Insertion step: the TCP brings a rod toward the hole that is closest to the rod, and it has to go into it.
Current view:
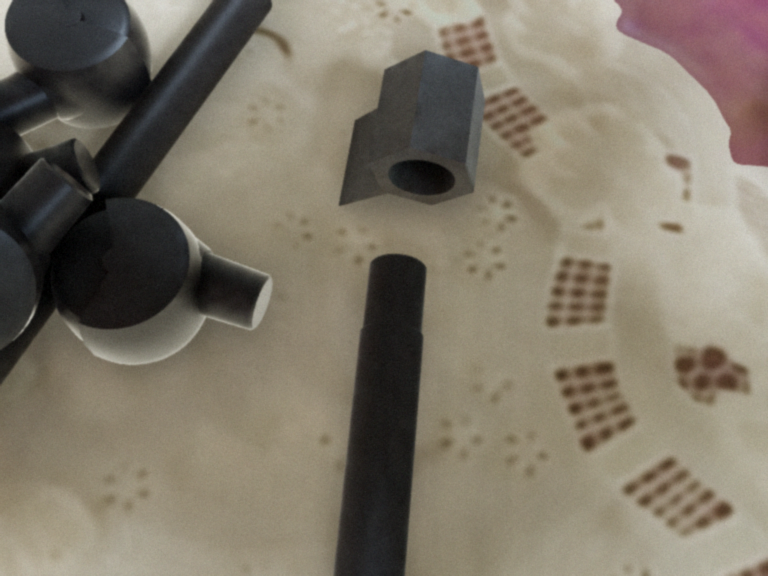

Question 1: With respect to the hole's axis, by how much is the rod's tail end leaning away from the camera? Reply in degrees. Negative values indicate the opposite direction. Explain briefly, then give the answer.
Leading end at x=398, y=265
50 mm back along its center line: x=376, y=491
If it were straight, that would be at x=363, y=490
The difference has a component of 0.6 px closer to the camera
At about 0.77 px/mm, that's 0.6 / 0.77 = 0.8 mm
Its tail end leans asin(0.8 / 50) = 1° that way, so its leading end points farther from the camera
So: -1

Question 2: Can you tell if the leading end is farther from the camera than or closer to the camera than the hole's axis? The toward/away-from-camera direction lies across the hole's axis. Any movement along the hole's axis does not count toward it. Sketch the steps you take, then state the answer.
Leading end at x=398, y=265, hole at x=421, y=178
Gap along the axis ≈ 24.2 mm
Pushed straight in, it lands at x=412, y=171
Its miss has a component of 4.8 px closer to the camera
Scale that way ≈ 2.16 px/mm
Offset = 4.8 / 2.16 = 2.2 mm
So: Closer

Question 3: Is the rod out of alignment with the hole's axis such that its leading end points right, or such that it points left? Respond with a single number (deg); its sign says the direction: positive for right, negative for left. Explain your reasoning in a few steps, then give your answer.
Leading end at x=398, y=265
50 mm back along its center line: x=376, y=491
If it were straight, that would be at x=363, y=490
The difference has a component of 13.7 px right
At about 5.0 px/mm, that's 13.7 / 5.0 = 2.7 mm
Its tail end leans asin(2.7 / 50) = 3° that way, so its leading end points left
So: -3
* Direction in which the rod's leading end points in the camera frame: [0.09, -0.92, 0.39]
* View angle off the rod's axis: 65°
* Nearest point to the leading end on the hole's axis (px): x=407, y=270
